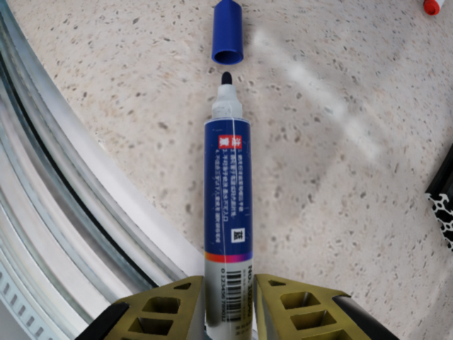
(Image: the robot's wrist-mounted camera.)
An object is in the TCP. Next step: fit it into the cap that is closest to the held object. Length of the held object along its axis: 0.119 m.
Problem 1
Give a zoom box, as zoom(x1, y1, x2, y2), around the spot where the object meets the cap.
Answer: zoom(160, 0, 310, 150)
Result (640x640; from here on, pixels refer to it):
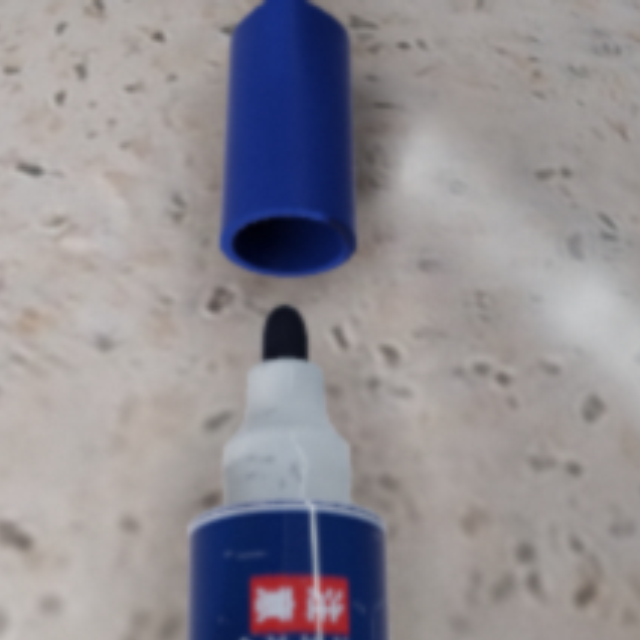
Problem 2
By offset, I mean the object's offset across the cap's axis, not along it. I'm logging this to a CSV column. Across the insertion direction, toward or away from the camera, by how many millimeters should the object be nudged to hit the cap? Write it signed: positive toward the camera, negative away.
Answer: -8
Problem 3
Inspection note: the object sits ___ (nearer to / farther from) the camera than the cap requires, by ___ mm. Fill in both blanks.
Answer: Nearer to, 8 mm
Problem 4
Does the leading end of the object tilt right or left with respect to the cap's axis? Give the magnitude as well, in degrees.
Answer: Left, 1°
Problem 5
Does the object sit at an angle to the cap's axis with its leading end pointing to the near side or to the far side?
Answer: Far side
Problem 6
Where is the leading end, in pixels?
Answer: (284,306)
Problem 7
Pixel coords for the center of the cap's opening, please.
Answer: (288,245)
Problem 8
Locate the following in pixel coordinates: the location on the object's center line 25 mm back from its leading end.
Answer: (287,541)
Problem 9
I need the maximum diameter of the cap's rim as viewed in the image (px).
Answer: 111 px
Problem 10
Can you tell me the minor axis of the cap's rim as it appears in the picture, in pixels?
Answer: 55 px
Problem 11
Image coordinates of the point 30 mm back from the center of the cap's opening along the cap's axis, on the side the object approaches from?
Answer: (286,494)
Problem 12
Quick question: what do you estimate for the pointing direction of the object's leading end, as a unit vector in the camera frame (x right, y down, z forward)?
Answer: [-0.01, -1.00, 0.10]
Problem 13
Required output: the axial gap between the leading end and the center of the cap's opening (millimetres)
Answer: 12 mm
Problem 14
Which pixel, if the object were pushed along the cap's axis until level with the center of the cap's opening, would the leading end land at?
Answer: (285,207)
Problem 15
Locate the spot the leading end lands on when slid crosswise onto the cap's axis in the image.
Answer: (287,340)
